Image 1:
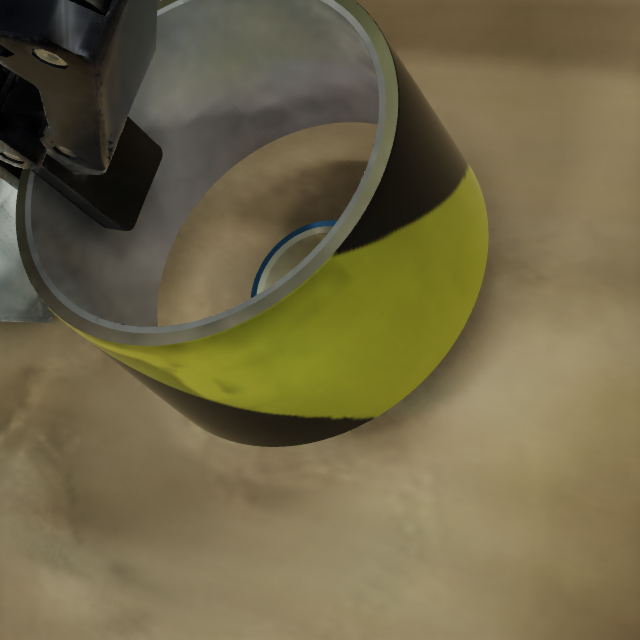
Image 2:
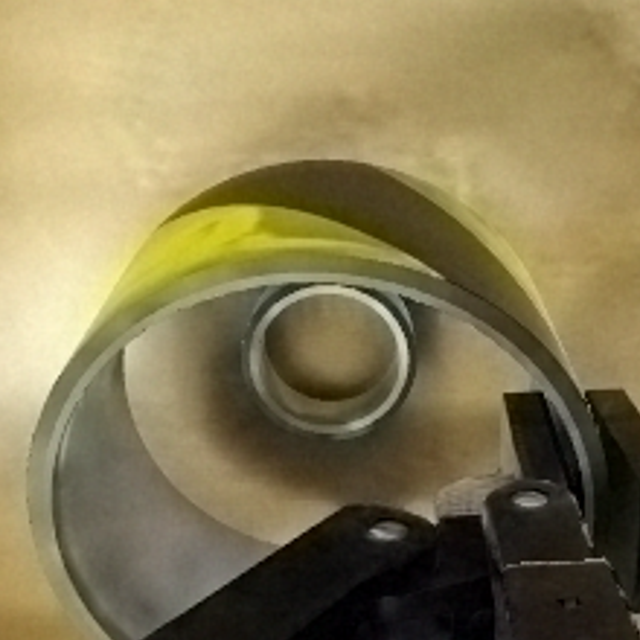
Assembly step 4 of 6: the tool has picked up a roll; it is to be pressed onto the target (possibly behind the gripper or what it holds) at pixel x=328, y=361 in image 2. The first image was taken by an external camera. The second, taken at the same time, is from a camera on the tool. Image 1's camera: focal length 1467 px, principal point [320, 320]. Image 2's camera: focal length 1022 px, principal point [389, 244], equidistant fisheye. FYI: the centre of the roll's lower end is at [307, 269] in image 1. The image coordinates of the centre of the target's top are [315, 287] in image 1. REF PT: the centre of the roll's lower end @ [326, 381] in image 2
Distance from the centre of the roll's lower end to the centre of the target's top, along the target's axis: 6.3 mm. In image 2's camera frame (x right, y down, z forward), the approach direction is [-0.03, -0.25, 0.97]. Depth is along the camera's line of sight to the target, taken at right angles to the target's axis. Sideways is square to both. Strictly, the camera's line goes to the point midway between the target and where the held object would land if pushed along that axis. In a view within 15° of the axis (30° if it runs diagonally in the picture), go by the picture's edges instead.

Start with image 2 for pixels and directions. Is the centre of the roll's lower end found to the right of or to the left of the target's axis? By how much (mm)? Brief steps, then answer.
Leading end at [326, 381], target at [328, 361]
Gap along the axis ≈ 6.3 mm
Pushed straight on, it lands at [327, 369]
Its miss has a component of 0.8 px left
Scale that way ≈ 5.12 px/mm
Offset = 0.8 / 5.12 = 0.2 mm
Answer: left, 0.2 mm
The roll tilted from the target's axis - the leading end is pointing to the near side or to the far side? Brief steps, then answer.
If it were straight, the roll would be seen about 23° from end-on
It's seen about 25° from end-on
Its rear end leans 25 - 23 = 2° to the far side, so its leading end points to the near side
Answer: near side
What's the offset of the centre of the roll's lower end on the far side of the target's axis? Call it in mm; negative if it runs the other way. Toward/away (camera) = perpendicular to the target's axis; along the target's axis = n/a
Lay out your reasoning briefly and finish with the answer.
Image 2: leading end at [326, 381], target at [328, 361]
Image 1: leading end at [307, 269], target at [315, 287]
Let g be the gap along the axis, d the offset away from image 2's camera, and s the offset to the right in image 2
s ≈ -0.2 mm
In image 2 it looks 3.9 mm out along the axis: 0.36 g + 0.93 d = 3.9
In image 1 it looks 4.1 mm out along the axis: 0.59 g + 0.28 d + 0.76 s = 4.1
Solving: g = 6.4 mm, d = 1.7 mm
Answer: 1.7
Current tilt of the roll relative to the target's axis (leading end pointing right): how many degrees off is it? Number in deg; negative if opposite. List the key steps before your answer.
Leading end at [326, 381]
30 mm back along its center line: [321, 459]
If it were straight, that would be at [320, 451]
The difference has a component of 0.7 px right
At about 6.14 px/mm, that's 0.7 / 6.14 = 0.1 mm
Its rear end leans asin(0.1 / 30) = 0° that way
Answer: 0
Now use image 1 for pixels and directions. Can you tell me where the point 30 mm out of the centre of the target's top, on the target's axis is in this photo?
[254, 230]
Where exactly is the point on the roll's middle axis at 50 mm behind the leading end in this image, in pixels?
[202, 155]
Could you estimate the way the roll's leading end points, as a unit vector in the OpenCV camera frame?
[0.41, 0.43, 0.80]
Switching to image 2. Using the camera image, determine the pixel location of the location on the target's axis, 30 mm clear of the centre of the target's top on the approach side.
[323, 425]
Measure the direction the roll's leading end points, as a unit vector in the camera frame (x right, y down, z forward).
[-0.03, -0.30, 0.95]
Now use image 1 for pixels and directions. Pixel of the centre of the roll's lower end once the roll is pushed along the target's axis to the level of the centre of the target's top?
[319, 280]
